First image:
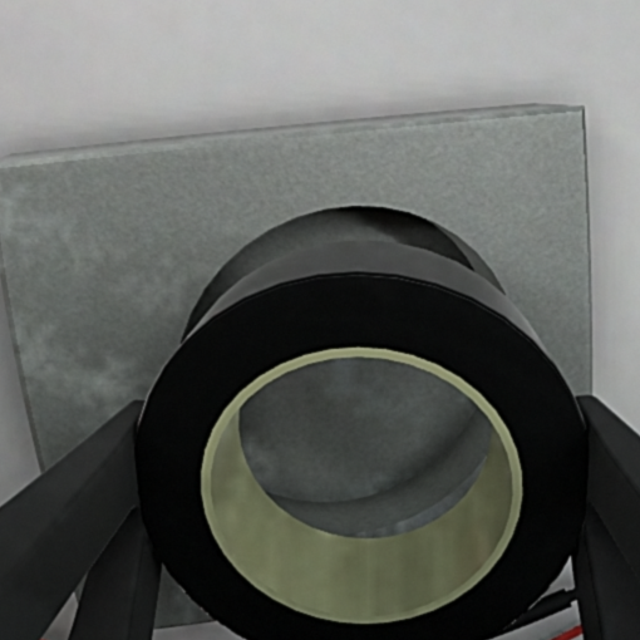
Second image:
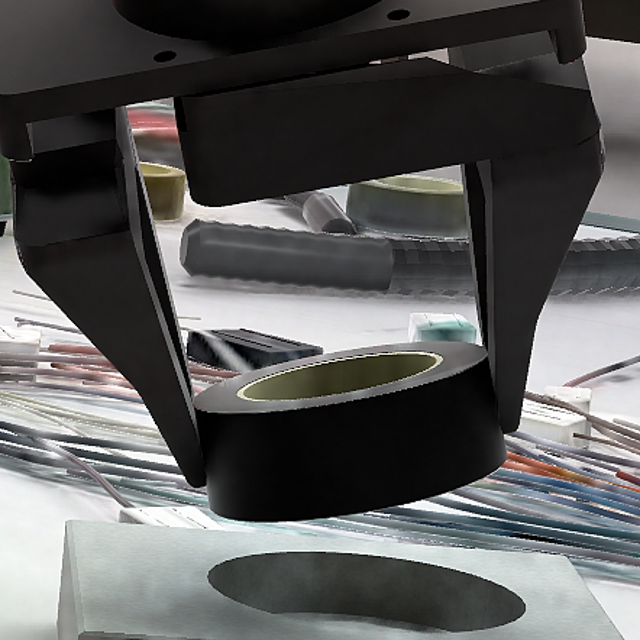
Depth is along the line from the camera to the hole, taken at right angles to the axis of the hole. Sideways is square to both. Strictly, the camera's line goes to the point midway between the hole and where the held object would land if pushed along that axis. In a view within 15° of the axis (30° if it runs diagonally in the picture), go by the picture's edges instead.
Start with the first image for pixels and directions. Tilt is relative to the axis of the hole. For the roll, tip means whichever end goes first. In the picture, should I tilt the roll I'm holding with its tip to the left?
Yes

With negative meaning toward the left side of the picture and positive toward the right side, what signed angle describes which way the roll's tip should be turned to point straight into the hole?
-13°

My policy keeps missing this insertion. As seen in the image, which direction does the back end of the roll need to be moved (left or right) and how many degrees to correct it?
Right, 13 degrees

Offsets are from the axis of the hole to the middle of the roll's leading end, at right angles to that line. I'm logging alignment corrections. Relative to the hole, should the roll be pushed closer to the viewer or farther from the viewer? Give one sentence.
It should be pushed farther from the viewer.

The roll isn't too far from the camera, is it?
No, it isn't.

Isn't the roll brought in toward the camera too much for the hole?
Yes

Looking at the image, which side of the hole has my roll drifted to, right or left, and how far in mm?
Left, 3.0 mm

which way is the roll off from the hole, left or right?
left

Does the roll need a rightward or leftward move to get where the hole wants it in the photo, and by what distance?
Rightward, 3.0 mm

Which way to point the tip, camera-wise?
Toward the camera.
